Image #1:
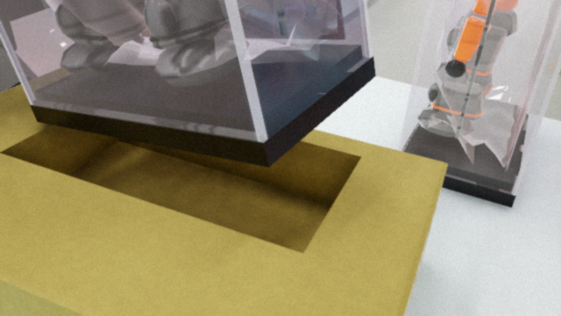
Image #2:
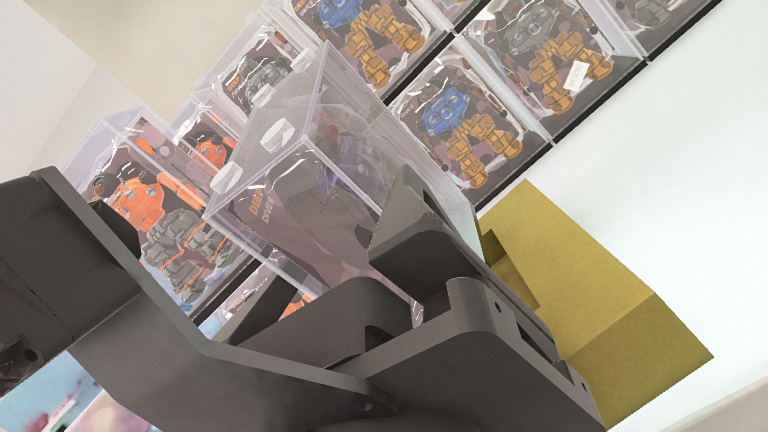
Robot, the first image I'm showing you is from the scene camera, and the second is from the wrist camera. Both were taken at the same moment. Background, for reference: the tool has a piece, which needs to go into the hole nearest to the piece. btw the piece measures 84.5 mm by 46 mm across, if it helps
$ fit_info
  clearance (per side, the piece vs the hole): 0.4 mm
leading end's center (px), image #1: (195, 100)
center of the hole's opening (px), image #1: (188, 154)
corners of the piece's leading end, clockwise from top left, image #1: (37, 122), (154, 63), (375, 76), (268, 167)
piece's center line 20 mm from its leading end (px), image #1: (174, 27)
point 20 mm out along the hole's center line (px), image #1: (186, 86)
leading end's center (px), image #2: (448, 282)
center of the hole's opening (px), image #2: (475, 290)
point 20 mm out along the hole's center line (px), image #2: (448, 265)
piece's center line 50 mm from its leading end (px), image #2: (384, 221)
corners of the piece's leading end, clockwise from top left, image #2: (406, 246), (473, 206), (509, 333), (416, 376)
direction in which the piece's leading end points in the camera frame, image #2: [0.63, 0.60, 0.49]
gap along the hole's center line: 14 mm
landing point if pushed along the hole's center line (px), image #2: (467, 299)
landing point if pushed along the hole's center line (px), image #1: (195, 145)

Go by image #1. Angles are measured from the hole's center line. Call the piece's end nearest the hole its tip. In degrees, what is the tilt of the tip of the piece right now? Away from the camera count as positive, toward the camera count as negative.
-3.9°

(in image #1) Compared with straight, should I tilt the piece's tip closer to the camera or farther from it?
Farther from the camera.

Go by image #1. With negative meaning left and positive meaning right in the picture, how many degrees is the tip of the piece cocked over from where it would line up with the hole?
14.6°

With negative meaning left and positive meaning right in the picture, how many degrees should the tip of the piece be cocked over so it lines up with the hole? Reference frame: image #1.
-14.6°

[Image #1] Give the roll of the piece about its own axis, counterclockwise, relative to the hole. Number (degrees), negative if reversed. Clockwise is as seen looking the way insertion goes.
-12.4

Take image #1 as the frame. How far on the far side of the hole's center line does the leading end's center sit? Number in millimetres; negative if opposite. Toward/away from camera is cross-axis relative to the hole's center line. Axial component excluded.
5

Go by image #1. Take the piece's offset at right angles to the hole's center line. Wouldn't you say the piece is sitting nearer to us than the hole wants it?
No

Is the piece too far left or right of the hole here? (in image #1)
right

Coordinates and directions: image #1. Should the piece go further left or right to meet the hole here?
left

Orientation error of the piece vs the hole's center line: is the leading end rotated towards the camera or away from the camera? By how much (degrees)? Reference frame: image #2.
away, 15.0°

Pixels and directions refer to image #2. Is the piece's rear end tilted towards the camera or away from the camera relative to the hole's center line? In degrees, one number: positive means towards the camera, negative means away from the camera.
15.0

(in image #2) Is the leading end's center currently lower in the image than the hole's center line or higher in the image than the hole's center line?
lower
